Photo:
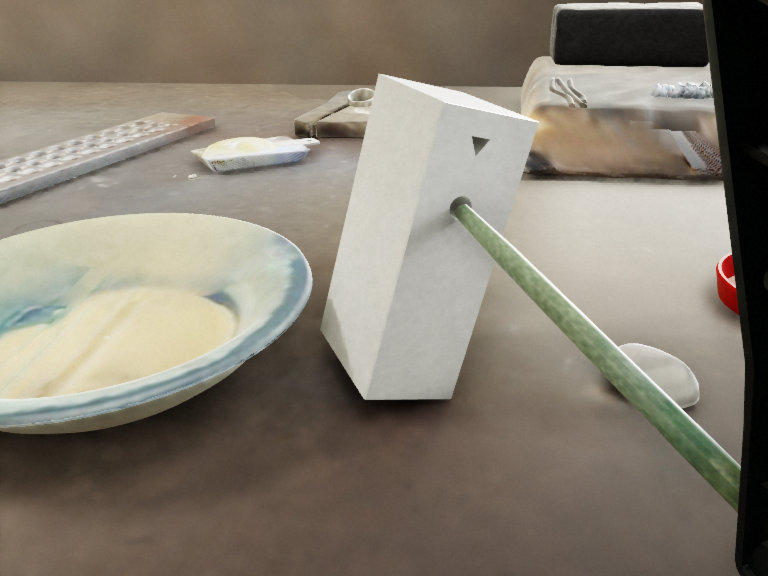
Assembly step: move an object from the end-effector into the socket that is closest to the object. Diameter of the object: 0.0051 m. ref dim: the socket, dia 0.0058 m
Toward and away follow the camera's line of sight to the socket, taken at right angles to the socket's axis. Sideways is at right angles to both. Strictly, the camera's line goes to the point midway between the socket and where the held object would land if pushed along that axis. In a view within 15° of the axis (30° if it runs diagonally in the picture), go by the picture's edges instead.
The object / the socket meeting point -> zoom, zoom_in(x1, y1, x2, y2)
zoom_in(430, 170, 540, 280)
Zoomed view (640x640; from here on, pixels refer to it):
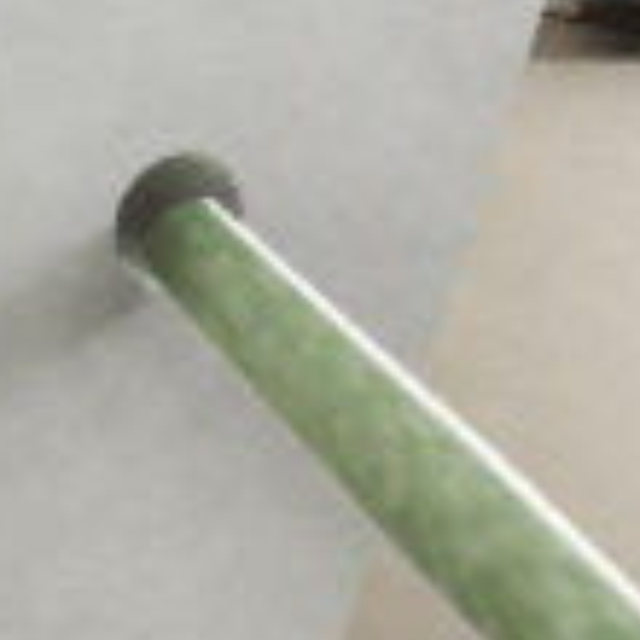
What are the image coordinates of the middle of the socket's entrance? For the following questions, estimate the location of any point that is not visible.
[178, 221]
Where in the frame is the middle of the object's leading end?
[175, 231]
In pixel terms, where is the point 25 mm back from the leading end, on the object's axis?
[500, 556]
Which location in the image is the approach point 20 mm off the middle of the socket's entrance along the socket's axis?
[432, 396]
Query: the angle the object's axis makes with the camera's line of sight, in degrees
42°
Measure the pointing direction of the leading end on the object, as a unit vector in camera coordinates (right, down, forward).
[-0.39, -0.55, 0.74]
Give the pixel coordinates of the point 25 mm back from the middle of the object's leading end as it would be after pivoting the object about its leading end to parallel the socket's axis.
[502, 458]
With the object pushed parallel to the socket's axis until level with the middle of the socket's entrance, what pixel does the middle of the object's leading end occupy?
[172, 229]
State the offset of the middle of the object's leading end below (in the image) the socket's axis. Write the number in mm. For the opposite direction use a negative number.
0.4
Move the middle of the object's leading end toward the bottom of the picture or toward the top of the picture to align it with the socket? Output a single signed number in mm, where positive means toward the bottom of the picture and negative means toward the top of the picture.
-0.4
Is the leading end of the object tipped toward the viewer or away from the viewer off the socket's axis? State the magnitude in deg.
Toward, 7°
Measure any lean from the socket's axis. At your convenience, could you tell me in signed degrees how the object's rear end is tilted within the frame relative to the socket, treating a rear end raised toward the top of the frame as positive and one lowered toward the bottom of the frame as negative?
-7°
